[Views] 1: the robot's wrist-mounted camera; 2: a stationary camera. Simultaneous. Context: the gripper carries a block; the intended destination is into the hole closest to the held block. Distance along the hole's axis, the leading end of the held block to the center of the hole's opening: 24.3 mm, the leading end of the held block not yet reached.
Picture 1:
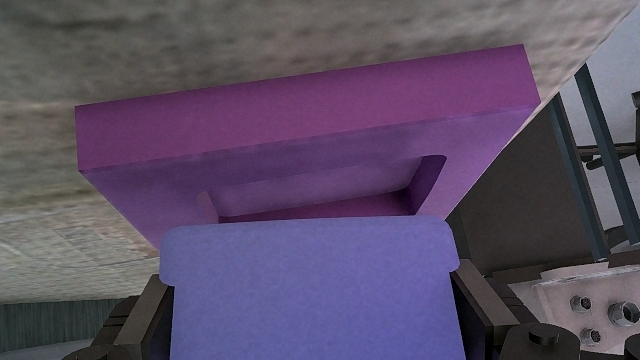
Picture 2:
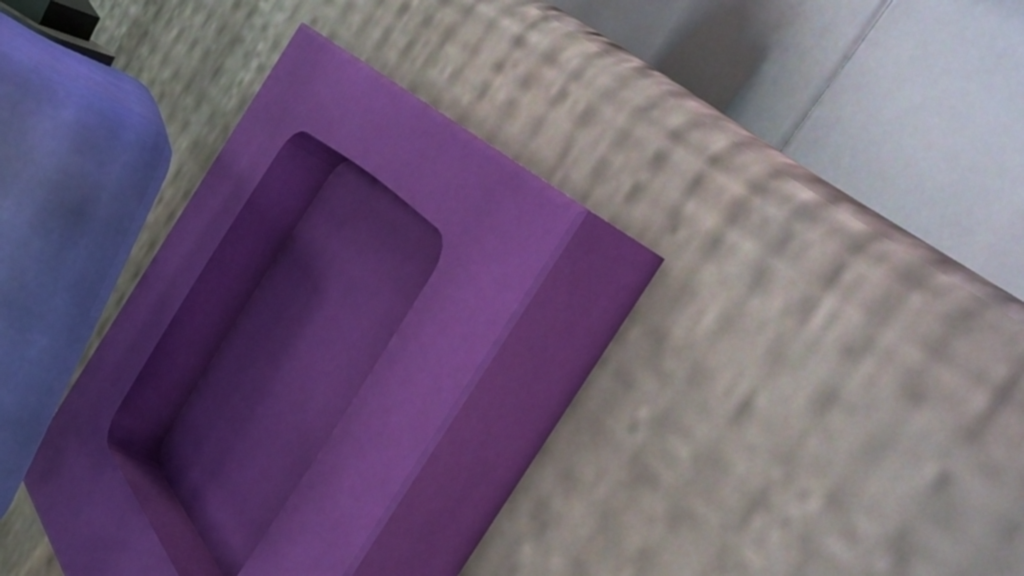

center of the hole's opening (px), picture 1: (322, 207)
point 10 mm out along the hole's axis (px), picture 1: (327, 237)
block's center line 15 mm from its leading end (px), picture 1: (311, 325)
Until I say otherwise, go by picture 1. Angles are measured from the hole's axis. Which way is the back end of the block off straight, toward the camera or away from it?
Toward the camera, by 14°.
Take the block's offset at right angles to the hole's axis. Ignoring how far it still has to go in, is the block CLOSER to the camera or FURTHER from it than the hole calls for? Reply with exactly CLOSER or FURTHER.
CLOSER
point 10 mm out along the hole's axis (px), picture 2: (210, 324)
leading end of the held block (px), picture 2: (85, 290)
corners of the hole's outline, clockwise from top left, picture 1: (192, 190), (457, 150), (412, 219), (223, 249)
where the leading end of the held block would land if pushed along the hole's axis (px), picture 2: (198, 345)
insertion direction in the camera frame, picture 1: [-0.17, -0.94, 0.31]
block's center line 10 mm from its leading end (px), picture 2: (31, 268)
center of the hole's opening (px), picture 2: (257, 347)
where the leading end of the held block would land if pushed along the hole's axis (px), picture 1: (295, 193)
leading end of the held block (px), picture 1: (309, 274)
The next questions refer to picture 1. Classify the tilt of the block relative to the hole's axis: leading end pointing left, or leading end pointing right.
right
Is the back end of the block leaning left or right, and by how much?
Left, 6°
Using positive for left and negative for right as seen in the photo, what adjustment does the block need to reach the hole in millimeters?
-7 mm
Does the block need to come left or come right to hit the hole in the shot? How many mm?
Right, 7 mm
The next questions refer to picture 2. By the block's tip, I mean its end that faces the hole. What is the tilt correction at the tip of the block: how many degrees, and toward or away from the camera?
15° away from the camera
